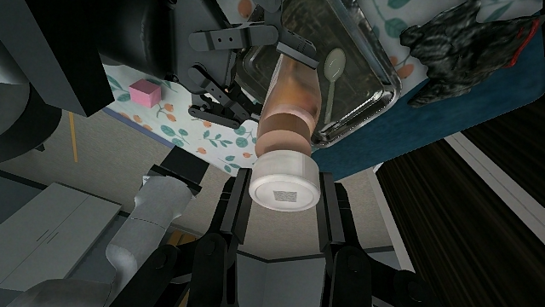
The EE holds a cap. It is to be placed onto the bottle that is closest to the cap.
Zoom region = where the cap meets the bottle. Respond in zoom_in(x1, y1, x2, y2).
zoom_in(230, 100, 350, 220)
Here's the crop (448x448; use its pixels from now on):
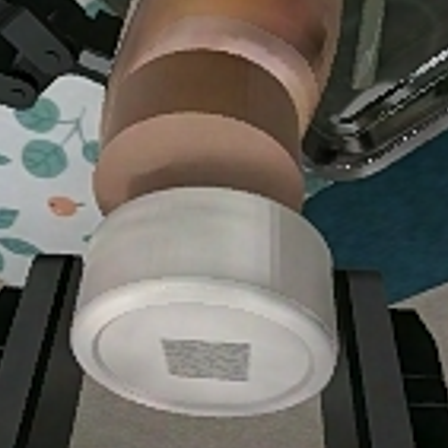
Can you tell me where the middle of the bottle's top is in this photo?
[196, 197]
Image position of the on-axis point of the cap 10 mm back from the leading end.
[204, 318]
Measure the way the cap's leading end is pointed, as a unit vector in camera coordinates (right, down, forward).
[0.11, -0.74, 0.67]
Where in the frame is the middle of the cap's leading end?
[207, 268]
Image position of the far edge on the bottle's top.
[191, 263]
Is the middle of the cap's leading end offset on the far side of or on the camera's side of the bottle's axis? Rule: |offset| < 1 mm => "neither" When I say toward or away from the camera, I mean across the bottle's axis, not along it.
far side
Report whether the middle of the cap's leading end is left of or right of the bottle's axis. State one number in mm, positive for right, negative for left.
2.9
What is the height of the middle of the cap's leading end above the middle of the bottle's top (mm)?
9.3
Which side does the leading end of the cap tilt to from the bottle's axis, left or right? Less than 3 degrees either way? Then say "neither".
neither
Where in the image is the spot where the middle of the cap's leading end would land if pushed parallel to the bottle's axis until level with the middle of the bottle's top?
[210, 227]
